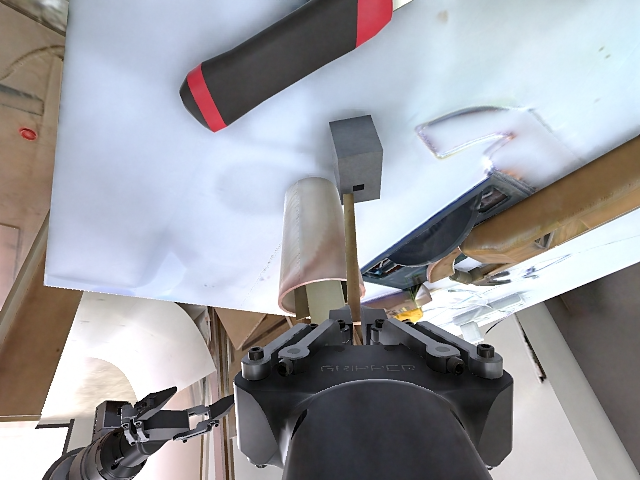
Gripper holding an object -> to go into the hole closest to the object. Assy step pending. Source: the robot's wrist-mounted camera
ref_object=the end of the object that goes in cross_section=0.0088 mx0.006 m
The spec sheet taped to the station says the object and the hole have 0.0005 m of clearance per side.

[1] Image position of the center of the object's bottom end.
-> (348, 195)

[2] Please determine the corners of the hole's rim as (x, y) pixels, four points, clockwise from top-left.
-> (352, 185), (364, 183), (364, 189), (352, 191)

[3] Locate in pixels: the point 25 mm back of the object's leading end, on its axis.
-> (349, 219)

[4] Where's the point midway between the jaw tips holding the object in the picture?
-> (354, 306)

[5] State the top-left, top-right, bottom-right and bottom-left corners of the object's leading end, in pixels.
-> (343, 193), (353, 193), (353, 197), (343, 198)

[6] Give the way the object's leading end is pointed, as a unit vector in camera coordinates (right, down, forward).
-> [0.00, -0.84, 0.55]

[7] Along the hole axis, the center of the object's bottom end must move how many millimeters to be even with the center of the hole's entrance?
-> 5.1 mm

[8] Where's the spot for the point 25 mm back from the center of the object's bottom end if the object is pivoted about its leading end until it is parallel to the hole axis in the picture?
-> (353, 218)

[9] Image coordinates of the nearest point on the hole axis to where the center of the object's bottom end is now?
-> (359, 192)

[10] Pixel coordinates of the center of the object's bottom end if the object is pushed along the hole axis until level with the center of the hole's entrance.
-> (347, 191)

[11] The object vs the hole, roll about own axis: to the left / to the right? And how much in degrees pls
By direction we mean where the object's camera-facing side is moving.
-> Hard to tell from this view: probably between 15.0° left and 20.0° right. I'd look again from closer, or from another side.

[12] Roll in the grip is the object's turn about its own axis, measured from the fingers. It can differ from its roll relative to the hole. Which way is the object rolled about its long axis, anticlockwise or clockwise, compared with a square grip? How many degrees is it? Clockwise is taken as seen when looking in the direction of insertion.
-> Unclear from this view: somewhere between 25.0° clockwise and 9.0° anticlockwise. I'd look again from closer, or from another side.

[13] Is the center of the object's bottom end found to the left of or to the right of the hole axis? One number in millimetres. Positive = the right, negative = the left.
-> -10.1

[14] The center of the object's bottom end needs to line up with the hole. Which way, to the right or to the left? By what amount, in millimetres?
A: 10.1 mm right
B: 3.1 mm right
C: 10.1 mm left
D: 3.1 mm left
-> A

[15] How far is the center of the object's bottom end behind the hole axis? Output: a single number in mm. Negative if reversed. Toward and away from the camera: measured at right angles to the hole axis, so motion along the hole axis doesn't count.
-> +0.7
